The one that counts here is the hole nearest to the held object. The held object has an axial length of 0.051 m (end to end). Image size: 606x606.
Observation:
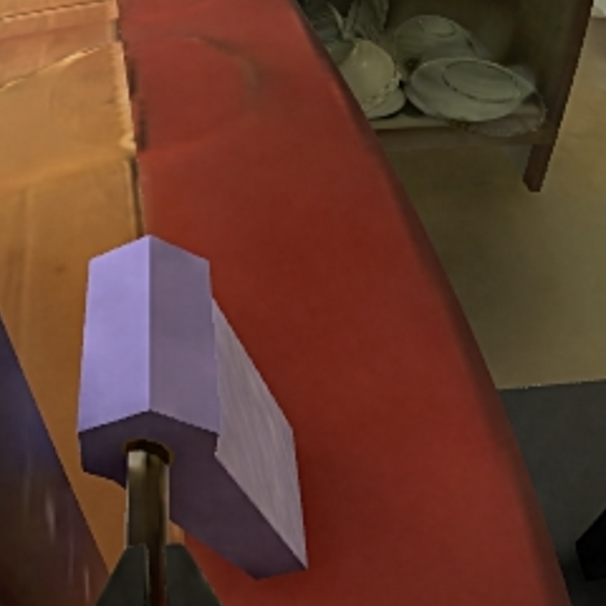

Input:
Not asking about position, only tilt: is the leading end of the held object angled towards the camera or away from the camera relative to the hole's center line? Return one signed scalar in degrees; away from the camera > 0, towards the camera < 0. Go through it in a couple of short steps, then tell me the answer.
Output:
Leading end at (147, 460)
10 mm back along its center line: (147, 509)
If it were straight, that would be at (147, 510)
The difference has a component of 0.8 px towards the camera
At about 2.55 px/mm, that's 0.8 / 2.55 = 0.3 mm
Its rear end leans asin(0.3 / 10) = 2° that way, so its leading end points away from the camera
Answer: 2
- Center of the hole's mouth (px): (148, 453)
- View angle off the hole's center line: 59°
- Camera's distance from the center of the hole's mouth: 12.9 cm
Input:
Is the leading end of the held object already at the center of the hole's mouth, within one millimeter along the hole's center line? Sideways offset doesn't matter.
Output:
Yes
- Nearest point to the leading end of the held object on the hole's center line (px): (148, 454)
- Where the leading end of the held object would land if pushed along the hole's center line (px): (147, 459)
